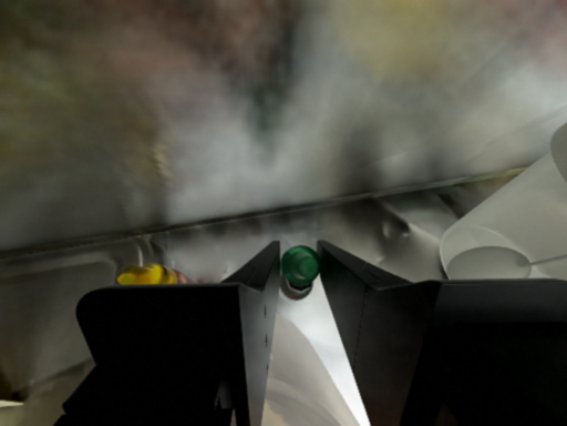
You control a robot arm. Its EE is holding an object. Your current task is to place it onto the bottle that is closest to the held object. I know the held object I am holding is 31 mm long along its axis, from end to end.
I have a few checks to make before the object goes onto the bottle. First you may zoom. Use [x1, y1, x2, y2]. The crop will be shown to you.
[240, 200, 360, 320]
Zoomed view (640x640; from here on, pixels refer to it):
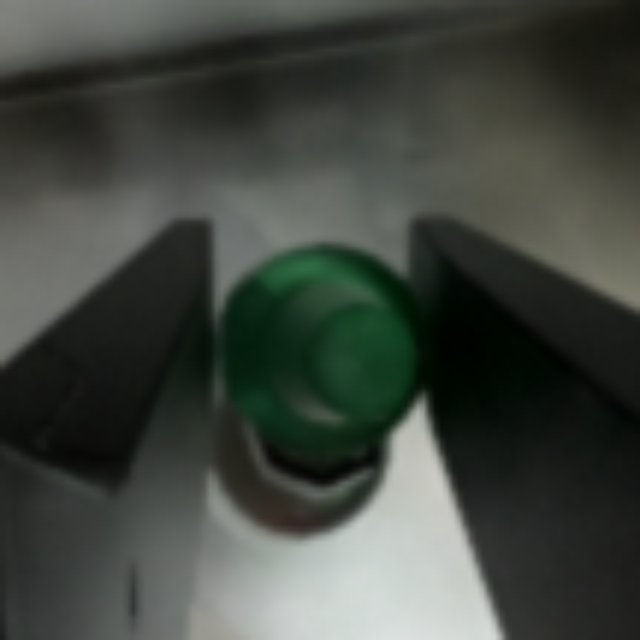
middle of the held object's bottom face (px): (309, 342)
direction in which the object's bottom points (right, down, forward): [-0.01, 0.22, 0.97]

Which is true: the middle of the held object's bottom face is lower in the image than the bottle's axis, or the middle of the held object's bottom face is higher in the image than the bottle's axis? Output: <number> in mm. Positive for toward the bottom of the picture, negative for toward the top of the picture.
-5.9
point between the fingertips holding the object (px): (300, 267)
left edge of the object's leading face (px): (212, 342)
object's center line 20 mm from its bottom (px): (329, 350)

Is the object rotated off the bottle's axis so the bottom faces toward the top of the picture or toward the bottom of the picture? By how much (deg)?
15 degrees up

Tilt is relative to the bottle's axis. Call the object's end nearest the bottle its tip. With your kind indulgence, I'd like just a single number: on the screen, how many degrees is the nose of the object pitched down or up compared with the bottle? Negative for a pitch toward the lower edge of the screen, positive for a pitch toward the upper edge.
+15°
